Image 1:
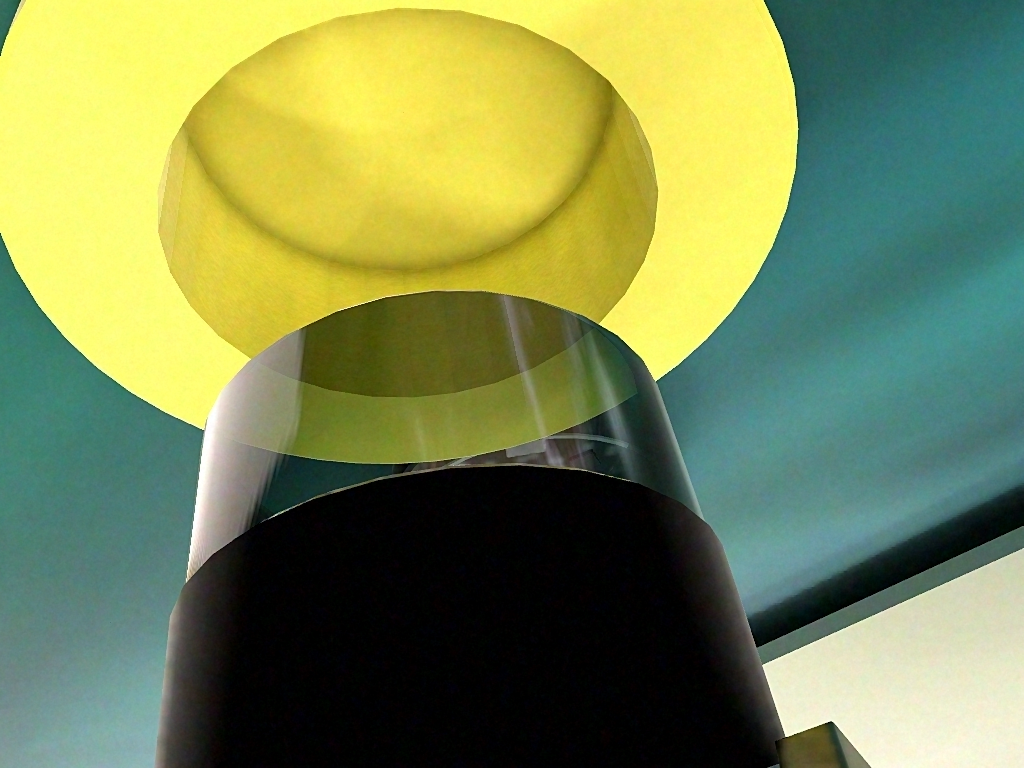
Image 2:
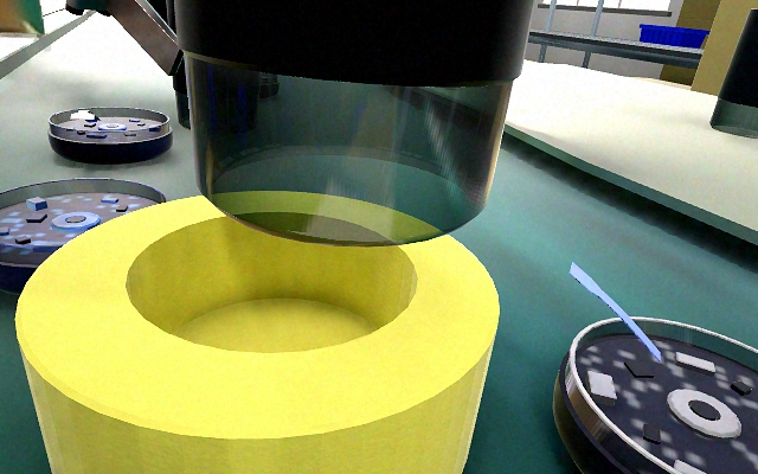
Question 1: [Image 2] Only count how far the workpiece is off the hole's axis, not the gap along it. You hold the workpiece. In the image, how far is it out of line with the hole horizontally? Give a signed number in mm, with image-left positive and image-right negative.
-13.8 mm
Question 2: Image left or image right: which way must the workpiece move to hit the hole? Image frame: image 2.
Image left
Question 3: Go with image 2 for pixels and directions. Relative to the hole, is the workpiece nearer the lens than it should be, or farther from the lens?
Nearer
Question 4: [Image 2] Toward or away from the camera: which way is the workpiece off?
Toward the camera
